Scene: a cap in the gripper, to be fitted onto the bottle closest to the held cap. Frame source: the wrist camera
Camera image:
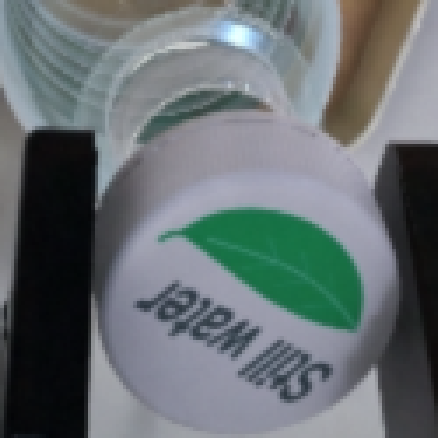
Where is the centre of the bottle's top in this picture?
x=214, y=170
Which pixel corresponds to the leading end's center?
x=237, y=241
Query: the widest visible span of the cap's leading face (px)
290 px
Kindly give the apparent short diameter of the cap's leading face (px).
251 px
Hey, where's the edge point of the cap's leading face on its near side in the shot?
x=196, y=115
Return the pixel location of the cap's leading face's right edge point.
x=374, y=198
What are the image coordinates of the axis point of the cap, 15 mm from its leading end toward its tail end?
x=253, y=310
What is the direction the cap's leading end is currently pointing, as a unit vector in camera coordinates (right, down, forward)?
[-0.20, -0.35, 0.91]
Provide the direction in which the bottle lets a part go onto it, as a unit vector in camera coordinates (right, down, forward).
[-0.22, -0.29, 0.93]
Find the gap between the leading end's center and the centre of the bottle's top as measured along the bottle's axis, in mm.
21.8 mm
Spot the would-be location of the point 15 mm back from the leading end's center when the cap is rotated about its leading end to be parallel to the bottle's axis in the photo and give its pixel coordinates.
x=256, y=302
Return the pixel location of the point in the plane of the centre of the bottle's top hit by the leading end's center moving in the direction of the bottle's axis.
x=214, y=170
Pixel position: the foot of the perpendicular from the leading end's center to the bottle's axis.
x=237, y=241
